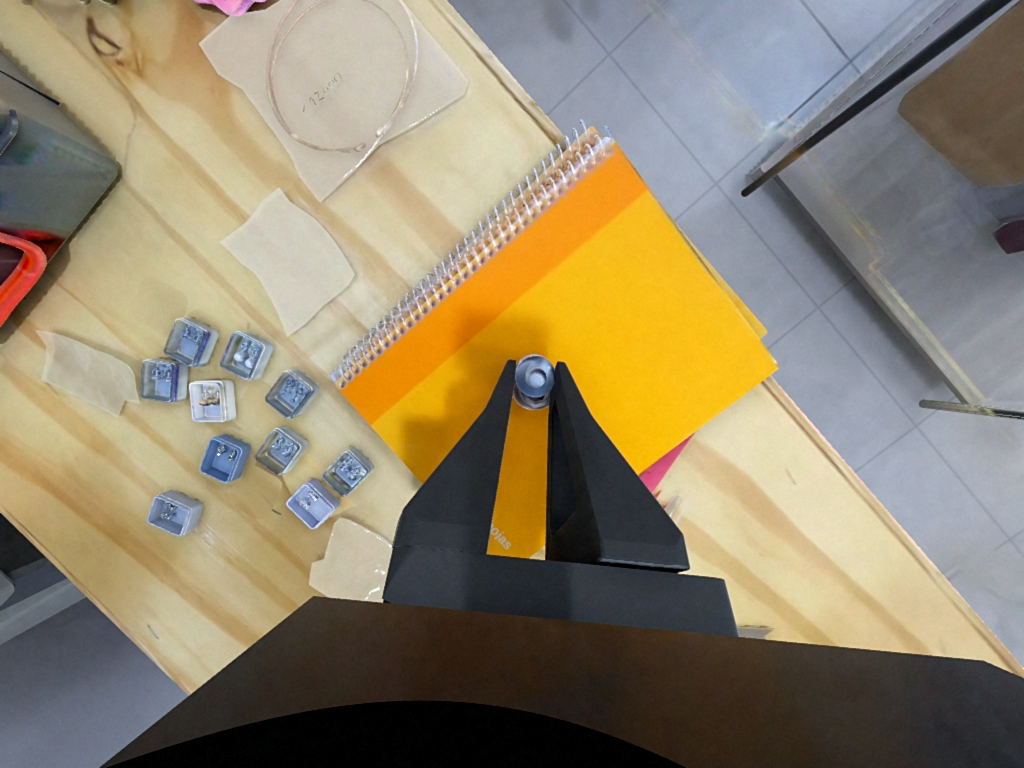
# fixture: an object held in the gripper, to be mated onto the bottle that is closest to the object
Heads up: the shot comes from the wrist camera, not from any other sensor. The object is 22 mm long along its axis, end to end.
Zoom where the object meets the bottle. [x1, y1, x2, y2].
[490, 290, 620, 420]
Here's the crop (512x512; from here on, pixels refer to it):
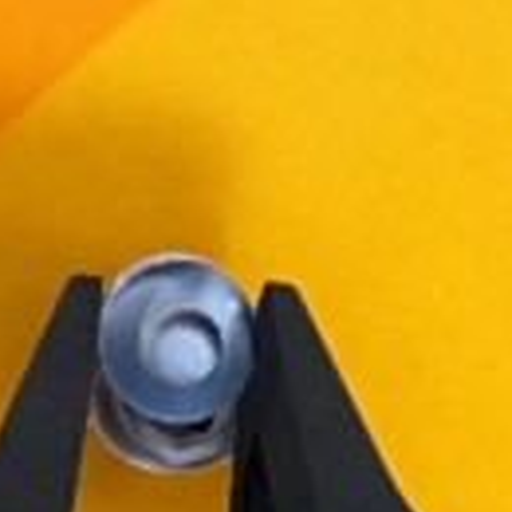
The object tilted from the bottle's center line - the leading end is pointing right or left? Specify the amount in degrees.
left, 2°
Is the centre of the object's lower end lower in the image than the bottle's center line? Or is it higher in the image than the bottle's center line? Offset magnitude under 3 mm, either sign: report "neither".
higher
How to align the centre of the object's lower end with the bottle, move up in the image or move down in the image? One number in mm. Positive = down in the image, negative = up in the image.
7.6
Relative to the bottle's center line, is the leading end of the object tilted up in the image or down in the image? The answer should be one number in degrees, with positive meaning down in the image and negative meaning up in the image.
1
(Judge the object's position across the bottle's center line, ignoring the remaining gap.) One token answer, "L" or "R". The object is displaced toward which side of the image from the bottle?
L
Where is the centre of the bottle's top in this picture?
(182, 405)
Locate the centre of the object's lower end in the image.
(173, 335)
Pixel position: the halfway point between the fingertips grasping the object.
(173, 315)
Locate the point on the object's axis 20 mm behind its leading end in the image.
(187, 346)
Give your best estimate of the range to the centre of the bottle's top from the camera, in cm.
14.0 cm
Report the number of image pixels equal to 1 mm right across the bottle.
9.4
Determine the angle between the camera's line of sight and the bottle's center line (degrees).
7°
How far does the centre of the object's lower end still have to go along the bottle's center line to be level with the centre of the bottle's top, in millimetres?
Unclear when looking along the axis: probably 0 to 9 mm. A side view would settle it.
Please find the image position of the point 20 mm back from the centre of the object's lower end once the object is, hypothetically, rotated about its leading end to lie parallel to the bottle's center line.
(179, 350)
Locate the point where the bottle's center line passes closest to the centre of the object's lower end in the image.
(183, 407)
